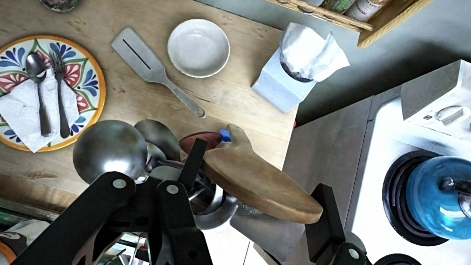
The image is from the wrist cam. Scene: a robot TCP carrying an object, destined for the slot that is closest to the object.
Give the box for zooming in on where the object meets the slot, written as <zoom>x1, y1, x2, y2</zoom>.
<zoom>180, 80, 280, 180</zoom>
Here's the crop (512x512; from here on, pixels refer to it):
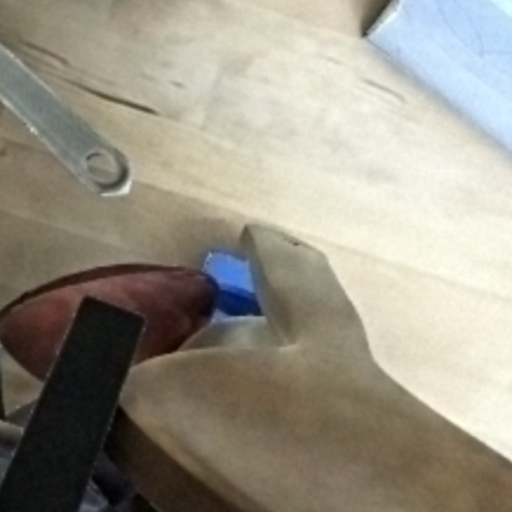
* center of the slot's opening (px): [246, 306]
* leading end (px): [282, 245]
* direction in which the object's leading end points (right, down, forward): [-0.05, -0.11, 0.99]
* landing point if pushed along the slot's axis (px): [214, 319]
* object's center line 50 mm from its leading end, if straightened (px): [307, 218]
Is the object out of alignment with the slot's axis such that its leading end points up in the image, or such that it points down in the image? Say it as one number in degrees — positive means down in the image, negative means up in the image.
-14.0
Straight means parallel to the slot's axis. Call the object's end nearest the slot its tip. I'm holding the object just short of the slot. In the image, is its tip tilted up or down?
Up
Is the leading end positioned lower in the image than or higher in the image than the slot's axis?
lower
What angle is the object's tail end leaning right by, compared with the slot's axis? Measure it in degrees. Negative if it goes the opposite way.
-4.5
